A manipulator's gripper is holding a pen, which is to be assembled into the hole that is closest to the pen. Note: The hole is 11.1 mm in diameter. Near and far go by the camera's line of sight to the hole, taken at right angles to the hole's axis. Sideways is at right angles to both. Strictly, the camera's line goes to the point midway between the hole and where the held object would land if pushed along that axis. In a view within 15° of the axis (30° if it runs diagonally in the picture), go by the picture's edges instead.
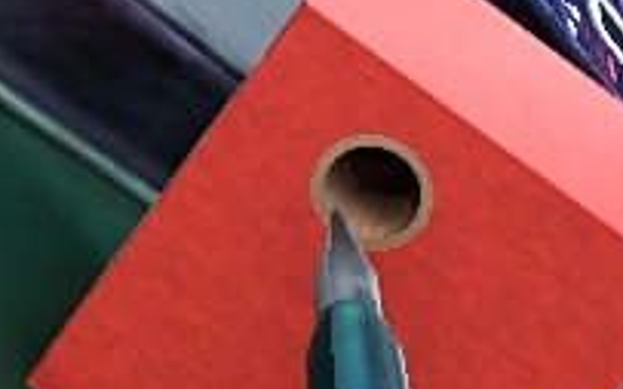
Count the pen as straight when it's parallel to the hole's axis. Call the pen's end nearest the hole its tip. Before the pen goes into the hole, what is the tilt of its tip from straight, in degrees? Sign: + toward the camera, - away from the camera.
+3.2°
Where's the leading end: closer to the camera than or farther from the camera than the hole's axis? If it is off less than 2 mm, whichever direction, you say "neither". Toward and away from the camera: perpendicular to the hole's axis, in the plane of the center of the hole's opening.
neither
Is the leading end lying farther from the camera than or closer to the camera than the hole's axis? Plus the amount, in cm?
Closer, 0.06 cm
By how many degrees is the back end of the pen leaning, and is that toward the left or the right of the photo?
17.1°, toward the right.
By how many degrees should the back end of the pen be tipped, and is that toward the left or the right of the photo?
17.1°, toward the left.
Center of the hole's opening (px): [372, 192]
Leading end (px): [335, 210]
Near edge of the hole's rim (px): [393, 151]
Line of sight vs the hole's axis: 23.0°
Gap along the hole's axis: 1.06 cm
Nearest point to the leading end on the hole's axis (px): [355, 226]
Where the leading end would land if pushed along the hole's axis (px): [353, 177]
